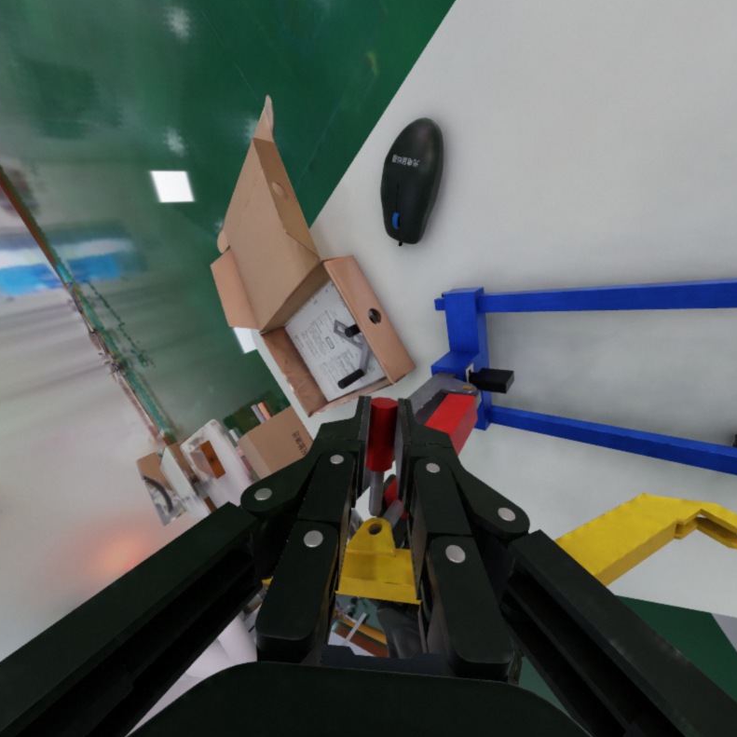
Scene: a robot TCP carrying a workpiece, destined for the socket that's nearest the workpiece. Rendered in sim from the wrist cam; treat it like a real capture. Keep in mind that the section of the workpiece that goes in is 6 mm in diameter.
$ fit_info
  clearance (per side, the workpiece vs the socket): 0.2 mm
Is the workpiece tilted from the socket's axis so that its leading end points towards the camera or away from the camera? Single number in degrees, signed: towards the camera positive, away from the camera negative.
2

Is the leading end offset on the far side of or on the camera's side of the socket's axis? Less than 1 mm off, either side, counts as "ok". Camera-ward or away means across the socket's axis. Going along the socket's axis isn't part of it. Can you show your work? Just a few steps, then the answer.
Leading end at [374, 513], socket at [374, 528]
Gap along the axis ≈ 11.5 mm
Pushed straight in, it lands at [378, 531]
Its miss has a component of 4.1 px towards the camera
Scale that way ≈ 1.69 px/mm
Offset = 4.1 / 1.69 = 2.4 mm
=> Camera's side

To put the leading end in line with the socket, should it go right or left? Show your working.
Leading end at [374, 513], socket at [374, 528]
Gap along the axis ≈ 11.5 mm
Pushed straight in, it lands at [378, 531]
Its miss has a component of 3.5 px right
Scale that way ≈ 2.07 px/mm
Offset = 3.5 / 2.07 = 1.7 mm
=> Left

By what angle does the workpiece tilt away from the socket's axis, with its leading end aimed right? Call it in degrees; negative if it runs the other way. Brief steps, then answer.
Leading end at [374, 513]
50 mm back along its center line: [382, 415]
If it were straight, that would be at [352, 421]
The difference has a component of 31.4 px right
At about 2.37 px/mm, that's 31.4 / 2.37 = 13.2 mm
Its tail end leans asin(13.2 / 50) = 15° that way, so its leading end points left
=> -15

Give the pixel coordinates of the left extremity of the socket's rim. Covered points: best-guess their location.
[368, 530]

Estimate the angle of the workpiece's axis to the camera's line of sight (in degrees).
50

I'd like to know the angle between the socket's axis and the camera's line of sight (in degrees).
43

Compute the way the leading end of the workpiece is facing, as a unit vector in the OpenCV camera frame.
[-0.07, 0.96, 0.26]

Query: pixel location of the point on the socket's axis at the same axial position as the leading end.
[370, 510]
